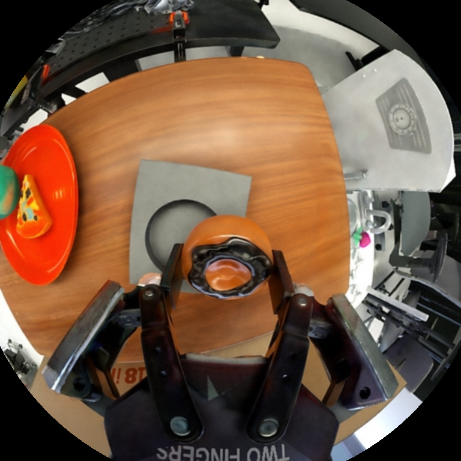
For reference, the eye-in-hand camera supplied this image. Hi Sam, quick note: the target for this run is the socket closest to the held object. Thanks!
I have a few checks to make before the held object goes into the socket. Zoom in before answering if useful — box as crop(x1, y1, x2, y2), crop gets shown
crop(60, 160, 280, 380)
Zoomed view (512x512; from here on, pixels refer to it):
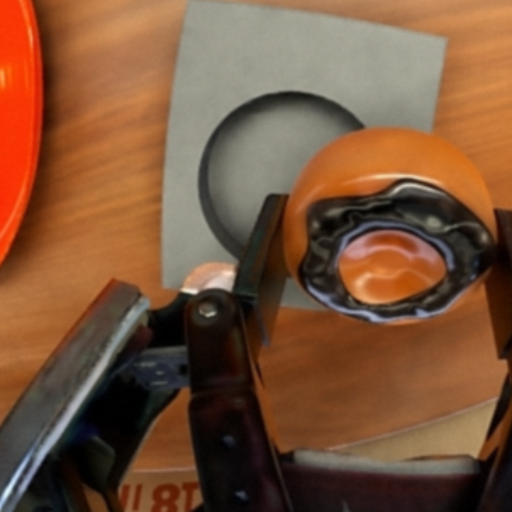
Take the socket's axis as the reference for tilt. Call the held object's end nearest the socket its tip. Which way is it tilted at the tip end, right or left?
right
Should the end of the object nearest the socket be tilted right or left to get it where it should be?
left
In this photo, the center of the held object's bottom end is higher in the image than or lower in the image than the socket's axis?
lower
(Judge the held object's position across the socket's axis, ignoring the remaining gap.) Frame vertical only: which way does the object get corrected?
Toward the top
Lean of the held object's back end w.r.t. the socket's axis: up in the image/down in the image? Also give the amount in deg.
down, 22.4 degrees
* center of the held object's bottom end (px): [390, 209]
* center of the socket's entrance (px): [291, 189]
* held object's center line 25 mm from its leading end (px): [388, 268]
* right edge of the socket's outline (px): [387, 185]
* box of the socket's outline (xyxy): [198, 91, 386, 277]
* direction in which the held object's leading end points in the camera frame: [0.01, -0.53, 0.85]
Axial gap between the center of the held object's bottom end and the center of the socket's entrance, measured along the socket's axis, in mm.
Unclear when looking along the axis: probably 4 to 19 mm. A side view would help.
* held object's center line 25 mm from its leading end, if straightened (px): [407, 235]
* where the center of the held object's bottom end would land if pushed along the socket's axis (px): [382, 197]
